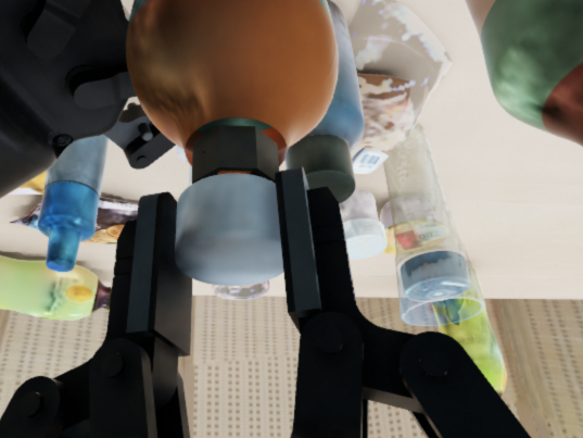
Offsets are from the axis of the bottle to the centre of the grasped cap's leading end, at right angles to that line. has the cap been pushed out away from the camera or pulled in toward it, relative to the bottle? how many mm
pushed out away from the camera, 2 mm

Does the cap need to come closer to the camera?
Yes.

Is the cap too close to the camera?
No.
